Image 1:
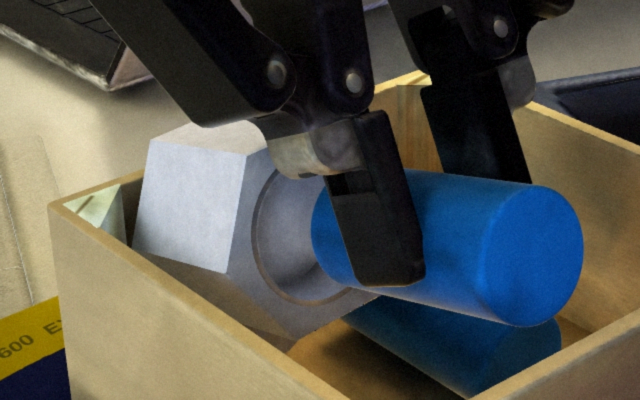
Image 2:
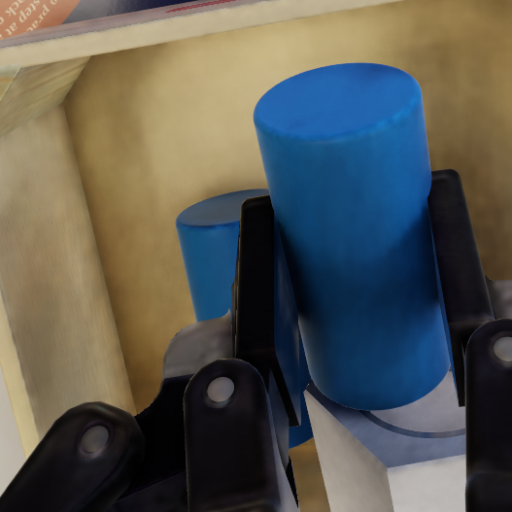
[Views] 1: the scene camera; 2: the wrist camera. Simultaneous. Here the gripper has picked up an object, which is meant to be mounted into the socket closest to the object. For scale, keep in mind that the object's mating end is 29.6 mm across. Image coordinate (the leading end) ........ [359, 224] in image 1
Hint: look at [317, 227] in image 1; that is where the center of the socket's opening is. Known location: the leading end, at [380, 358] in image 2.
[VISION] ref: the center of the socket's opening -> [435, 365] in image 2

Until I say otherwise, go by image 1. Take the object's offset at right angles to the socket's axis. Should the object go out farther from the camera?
No
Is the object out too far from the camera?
Yes
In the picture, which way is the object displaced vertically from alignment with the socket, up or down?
Up
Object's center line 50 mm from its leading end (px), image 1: [502, 251]
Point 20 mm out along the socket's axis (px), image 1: [370, 238]
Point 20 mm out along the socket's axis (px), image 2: [424, 286]
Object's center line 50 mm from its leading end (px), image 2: [343, 146]
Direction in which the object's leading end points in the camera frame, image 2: [0.17, 0.88, 0.45]
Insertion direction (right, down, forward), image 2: [0.17, 0.88, 0.44]
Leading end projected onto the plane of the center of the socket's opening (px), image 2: [381, 362]
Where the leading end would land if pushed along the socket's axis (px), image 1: [356, 224]
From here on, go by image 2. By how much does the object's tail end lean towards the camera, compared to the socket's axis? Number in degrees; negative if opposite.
1
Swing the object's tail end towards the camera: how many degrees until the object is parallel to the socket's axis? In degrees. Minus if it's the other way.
-1
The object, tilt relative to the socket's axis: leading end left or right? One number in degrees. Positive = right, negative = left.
0
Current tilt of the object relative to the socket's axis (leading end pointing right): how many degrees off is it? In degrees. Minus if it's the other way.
0
